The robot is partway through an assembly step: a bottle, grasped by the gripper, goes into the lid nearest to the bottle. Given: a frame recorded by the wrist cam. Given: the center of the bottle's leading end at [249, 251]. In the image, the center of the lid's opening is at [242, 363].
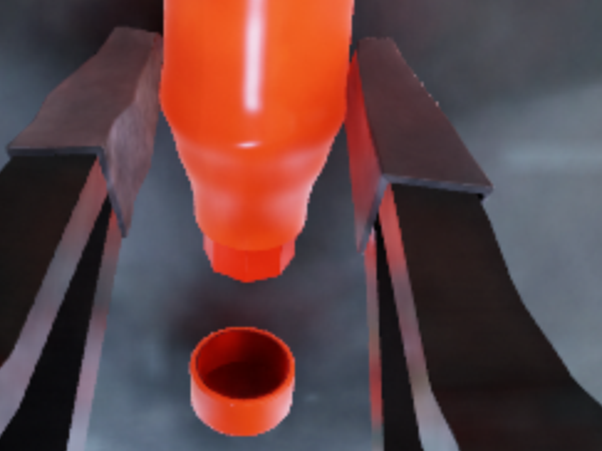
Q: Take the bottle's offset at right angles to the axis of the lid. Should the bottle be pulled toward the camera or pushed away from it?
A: pulled

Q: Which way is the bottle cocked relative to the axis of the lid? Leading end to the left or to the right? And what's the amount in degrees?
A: 0 degrees
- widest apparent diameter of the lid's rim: 89 px
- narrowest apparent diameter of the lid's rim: 67 px
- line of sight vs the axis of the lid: 39 degrees
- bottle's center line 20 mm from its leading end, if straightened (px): [253, 163]
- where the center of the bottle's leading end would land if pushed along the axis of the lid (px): [244, 344]
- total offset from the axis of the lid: 5 mm
